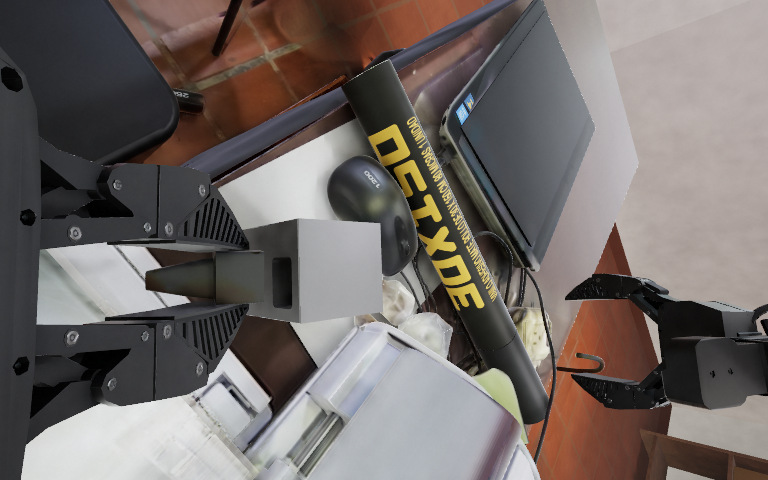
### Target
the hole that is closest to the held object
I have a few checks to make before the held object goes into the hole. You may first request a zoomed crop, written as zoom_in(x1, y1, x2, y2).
zoom_in(100, 140, 310, 350)
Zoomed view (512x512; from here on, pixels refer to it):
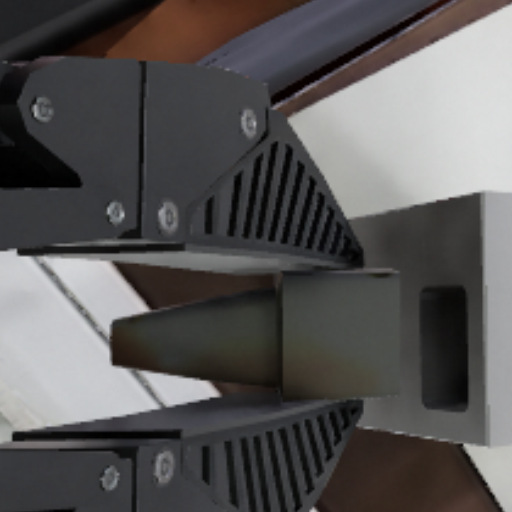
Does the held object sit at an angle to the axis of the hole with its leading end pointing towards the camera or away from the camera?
towards
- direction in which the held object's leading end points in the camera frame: [0.91, -0.01, 0.40]
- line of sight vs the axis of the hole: 61.5°
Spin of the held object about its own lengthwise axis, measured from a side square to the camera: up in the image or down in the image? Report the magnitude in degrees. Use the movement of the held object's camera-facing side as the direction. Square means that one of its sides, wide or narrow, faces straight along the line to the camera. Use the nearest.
down, 6.1°
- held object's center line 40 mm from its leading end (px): [170, 340]
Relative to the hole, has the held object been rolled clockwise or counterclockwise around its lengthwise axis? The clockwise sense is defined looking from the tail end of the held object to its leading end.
clockwise
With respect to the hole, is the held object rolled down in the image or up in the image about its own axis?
down
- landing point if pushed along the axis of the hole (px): [443, 328]
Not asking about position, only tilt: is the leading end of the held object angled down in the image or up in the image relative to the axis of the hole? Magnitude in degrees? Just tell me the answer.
down, 0.5°
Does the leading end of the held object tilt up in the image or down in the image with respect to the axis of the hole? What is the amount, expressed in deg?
down, 0.5°
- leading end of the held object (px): [394, 330]
